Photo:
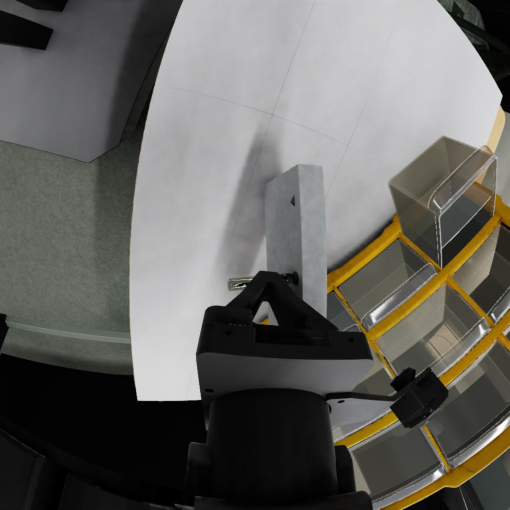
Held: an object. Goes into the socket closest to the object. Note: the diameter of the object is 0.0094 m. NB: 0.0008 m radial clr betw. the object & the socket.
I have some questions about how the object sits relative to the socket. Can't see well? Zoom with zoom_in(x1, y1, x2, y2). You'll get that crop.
zoom_in(240, 230, 340, 330)
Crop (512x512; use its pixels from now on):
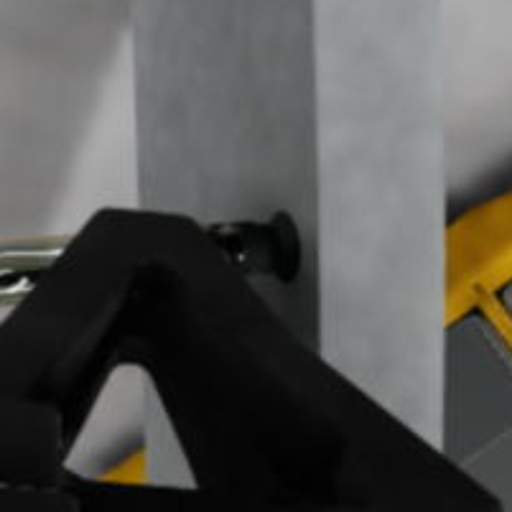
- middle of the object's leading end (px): (273, 248)
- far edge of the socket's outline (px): (268, 248)
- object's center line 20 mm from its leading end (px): (147, 260)
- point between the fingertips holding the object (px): (139, 247)
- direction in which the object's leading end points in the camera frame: [0.96, -0.06, 0.27]
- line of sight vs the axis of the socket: 64°
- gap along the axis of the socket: 0.6 mm
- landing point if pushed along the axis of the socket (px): (276, 248)
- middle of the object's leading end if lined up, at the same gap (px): (280, 247)
